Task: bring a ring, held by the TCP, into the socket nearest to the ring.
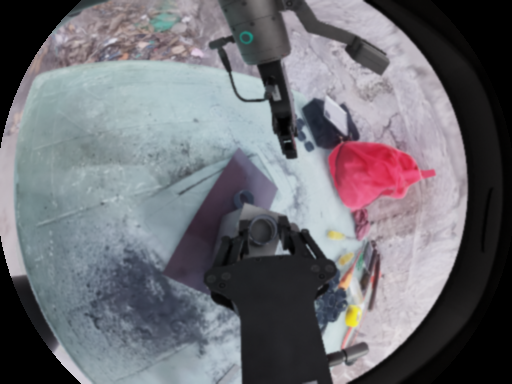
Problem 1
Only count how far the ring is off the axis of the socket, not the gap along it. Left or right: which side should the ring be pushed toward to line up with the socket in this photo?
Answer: left
